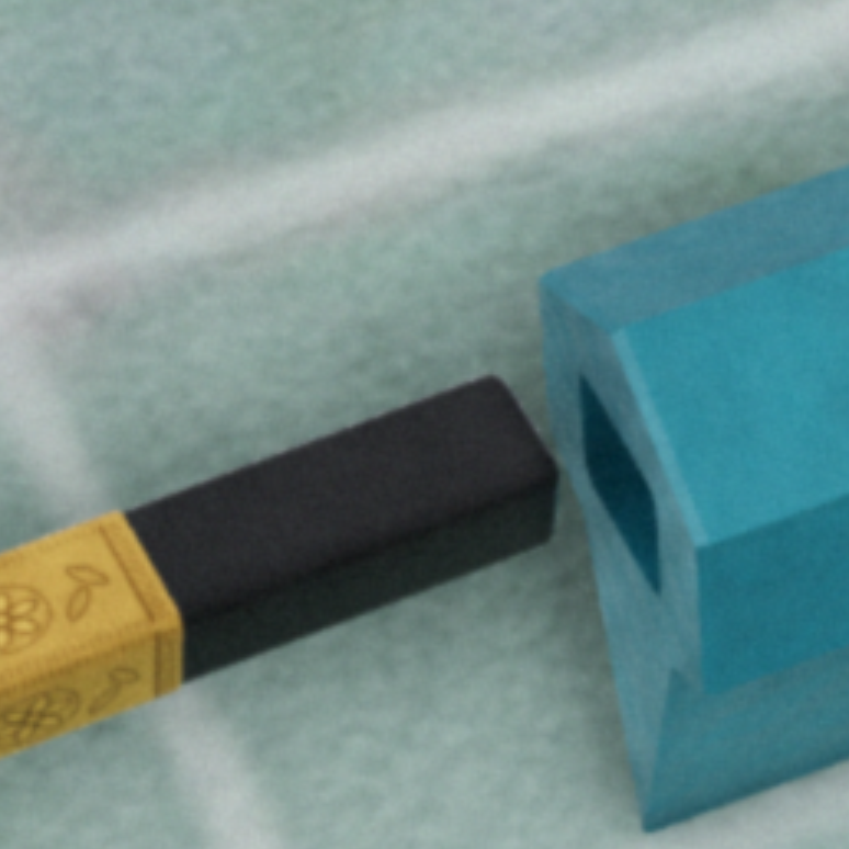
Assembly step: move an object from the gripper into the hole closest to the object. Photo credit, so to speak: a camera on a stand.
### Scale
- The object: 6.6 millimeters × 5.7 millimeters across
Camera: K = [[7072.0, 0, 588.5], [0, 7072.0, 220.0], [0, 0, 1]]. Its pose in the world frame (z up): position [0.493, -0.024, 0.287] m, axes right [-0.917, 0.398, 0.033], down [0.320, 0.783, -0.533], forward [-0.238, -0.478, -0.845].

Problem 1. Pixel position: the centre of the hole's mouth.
[620, 485]
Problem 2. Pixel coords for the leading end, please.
[532, 453]
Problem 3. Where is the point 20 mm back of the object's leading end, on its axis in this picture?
[105, 616]
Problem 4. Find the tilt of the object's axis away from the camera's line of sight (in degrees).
72°
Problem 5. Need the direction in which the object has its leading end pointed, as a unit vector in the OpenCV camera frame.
[0.89, -0.33, 0.32]
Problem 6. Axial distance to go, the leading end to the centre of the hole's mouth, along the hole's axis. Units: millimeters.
3.4 mm
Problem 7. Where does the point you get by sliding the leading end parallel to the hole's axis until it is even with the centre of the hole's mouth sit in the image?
[604, 427]
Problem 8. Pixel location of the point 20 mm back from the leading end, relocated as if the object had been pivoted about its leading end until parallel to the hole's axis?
[94, 610]
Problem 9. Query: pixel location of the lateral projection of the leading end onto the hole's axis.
[548, 511]
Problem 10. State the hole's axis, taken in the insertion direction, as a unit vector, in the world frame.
[-1.00, 0.00, 0.00]
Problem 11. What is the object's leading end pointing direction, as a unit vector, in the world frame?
[-1.00, -0.06, -0.07]
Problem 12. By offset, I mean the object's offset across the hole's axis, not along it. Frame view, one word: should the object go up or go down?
down
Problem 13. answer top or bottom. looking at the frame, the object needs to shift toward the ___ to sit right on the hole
bottom
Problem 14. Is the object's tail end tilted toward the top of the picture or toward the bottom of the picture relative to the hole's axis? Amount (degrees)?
down, 1°
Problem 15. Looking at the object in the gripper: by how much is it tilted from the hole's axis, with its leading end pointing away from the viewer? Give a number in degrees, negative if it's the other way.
5
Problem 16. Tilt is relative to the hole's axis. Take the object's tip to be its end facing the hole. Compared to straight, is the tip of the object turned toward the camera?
No
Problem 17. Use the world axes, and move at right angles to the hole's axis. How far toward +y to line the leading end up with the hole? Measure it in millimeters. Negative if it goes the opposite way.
1.8
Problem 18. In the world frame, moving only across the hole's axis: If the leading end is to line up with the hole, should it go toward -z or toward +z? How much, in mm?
-z, 2.0 mm
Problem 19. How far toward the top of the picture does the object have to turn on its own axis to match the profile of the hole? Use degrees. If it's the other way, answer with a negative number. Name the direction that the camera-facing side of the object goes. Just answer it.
6
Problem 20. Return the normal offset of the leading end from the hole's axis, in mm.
2.7 mm
